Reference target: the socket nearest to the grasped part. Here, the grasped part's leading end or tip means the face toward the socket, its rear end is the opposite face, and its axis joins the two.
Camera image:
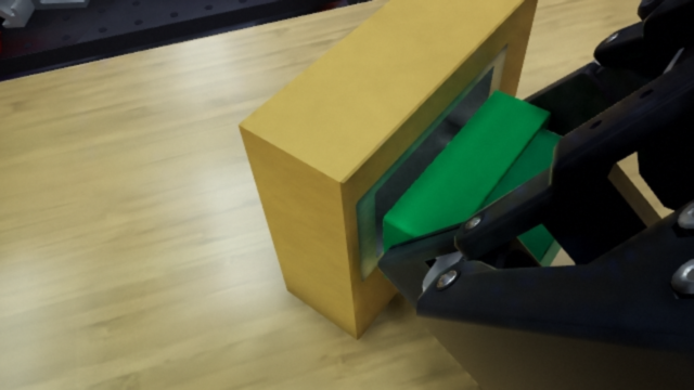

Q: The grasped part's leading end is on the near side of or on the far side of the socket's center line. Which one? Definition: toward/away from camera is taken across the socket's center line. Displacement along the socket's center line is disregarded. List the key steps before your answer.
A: Leading end at x=441, y=181, socket at x=436, y=160
Gap along the axis ≈ 3.6 mm
Pushed straight in, it lands at x=431, y=176
Its miss has a component of 2.9 px to the far side
Scale that way ≈ 1.01 px/mm
Offset = 2.9 / 1.01 = 2.9 mm
Answer: far side
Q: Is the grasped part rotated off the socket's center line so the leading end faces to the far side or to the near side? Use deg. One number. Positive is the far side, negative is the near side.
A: 0
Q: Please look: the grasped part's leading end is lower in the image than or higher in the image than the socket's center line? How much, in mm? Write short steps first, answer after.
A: Leading end at x=441, y=181, socket at x=436, y=160
Gap along the axis ≈ 3.6 mm
Pushed straight in, it lands at x=431, y=176
Its miss has a component of 16.8 px toward the bottom of the picture
Scale that way ≈ 3.19 px/mm
Offset = 16.8 / 3.19 = 5.3 mm
Answer: 5.3 mm lower
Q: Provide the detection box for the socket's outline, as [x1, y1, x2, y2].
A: [374, 64, 494, 258]
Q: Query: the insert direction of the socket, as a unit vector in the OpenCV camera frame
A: [-0.79, -0.45, 0.42]
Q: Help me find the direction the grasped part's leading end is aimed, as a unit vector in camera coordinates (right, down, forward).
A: [-0.79, -0.44, 0.42]
